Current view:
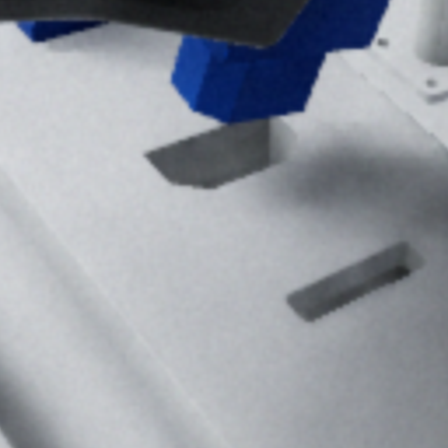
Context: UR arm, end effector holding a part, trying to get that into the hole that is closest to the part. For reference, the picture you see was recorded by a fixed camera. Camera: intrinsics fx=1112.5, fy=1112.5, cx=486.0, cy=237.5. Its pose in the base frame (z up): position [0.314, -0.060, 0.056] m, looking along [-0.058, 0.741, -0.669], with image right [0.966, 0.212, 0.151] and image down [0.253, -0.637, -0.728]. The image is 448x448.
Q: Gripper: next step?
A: Tilt the part's top 14.9° left, pivoting on its bottom. Shift the part 2 mm left. Then guide it straight in.
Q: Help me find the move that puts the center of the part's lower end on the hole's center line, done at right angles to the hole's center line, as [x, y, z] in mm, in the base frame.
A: [-2.2, -0.3, 0.0]
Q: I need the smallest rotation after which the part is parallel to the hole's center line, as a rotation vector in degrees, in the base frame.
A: [5, -14, 0]
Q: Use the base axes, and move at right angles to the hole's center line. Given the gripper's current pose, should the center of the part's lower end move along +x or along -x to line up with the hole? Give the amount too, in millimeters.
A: 2 mm -x
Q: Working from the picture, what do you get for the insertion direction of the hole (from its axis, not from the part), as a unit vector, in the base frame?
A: [0.00, 0.00, -1.00]
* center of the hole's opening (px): [230, 151]
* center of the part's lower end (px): [248, 95]
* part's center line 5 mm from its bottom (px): [259, 63]
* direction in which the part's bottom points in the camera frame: [-0.40, 0.69, 0.60]
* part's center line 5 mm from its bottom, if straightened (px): [248, 61]
